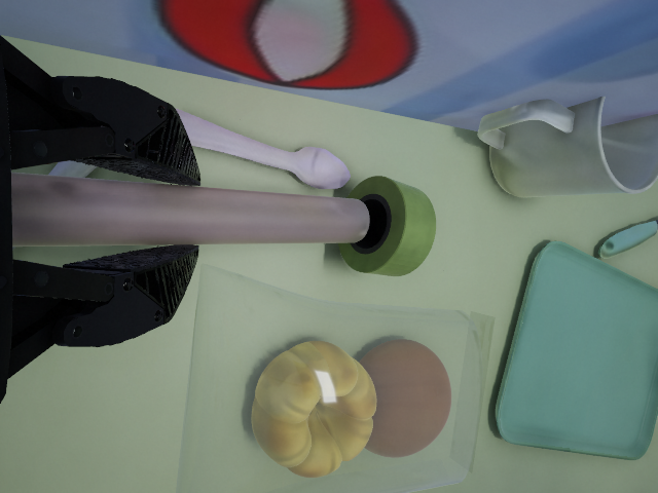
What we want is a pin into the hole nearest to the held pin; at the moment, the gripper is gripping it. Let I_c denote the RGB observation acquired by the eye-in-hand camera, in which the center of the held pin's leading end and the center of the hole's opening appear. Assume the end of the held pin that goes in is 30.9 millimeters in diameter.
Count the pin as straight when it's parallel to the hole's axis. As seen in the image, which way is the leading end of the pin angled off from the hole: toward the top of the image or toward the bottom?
top
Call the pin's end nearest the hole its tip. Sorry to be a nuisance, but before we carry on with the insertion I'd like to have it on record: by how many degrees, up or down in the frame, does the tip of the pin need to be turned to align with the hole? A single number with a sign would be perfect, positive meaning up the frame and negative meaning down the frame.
-9°
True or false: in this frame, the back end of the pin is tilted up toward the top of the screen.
False
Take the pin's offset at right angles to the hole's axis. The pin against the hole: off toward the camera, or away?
away
